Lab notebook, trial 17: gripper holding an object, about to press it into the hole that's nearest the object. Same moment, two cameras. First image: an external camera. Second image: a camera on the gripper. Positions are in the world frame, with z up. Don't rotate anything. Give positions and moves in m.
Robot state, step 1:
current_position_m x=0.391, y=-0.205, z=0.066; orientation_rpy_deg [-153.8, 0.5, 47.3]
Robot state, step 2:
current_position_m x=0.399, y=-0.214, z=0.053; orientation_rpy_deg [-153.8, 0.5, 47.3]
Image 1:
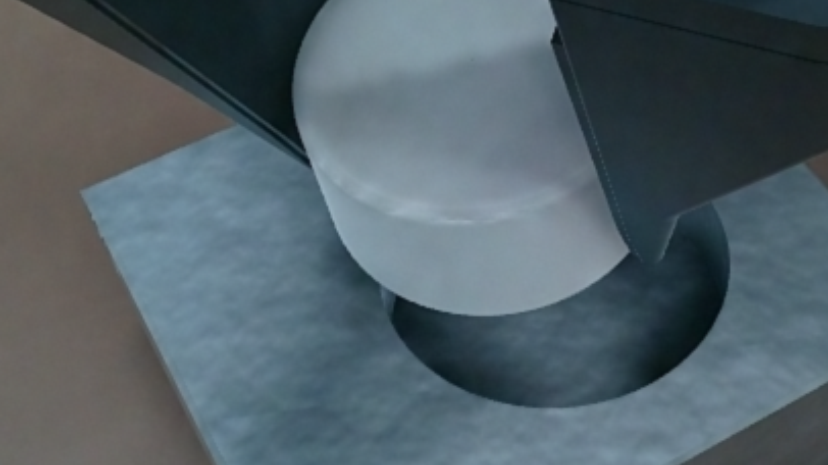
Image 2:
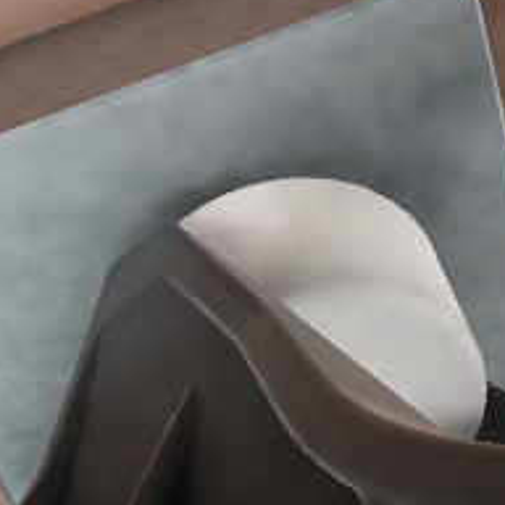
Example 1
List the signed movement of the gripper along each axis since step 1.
x=0.008, y=-0.009, z=-0.013
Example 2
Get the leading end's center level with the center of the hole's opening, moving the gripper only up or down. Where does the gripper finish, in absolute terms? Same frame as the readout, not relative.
x=0.399, y=-0.214, z=0.044
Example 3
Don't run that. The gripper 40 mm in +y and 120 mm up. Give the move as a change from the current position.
x=0.000, y=0.040, z=0.120
